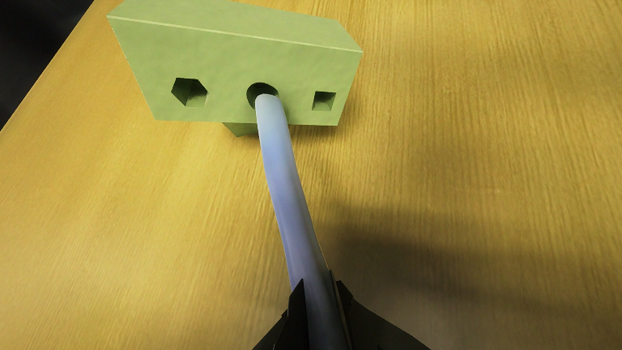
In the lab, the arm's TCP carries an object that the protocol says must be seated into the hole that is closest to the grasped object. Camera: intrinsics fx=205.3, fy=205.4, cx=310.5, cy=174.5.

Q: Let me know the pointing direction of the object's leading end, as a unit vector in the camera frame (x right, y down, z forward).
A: [-0.26, -0.83, 0.50]
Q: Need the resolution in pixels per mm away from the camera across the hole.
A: 1.7
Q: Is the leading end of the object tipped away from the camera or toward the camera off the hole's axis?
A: Toward
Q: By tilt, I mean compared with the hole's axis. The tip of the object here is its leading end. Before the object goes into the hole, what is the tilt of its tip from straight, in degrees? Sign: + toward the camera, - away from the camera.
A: +6°
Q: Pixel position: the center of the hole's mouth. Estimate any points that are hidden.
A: x=262, y=97
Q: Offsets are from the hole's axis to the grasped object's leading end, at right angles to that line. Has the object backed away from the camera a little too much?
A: Yes
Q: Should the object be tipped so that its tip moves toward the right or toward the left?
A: Its tip should move toward the right.
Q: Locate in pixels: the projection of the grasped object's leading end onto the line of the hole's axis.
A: x=263, y=99
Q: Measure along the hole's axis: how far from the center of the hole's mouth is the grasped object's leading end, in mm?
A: 1.5 mm
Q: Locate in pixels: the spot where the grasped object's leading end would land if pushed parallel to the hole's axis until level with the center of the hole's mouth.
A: x=266, y=100
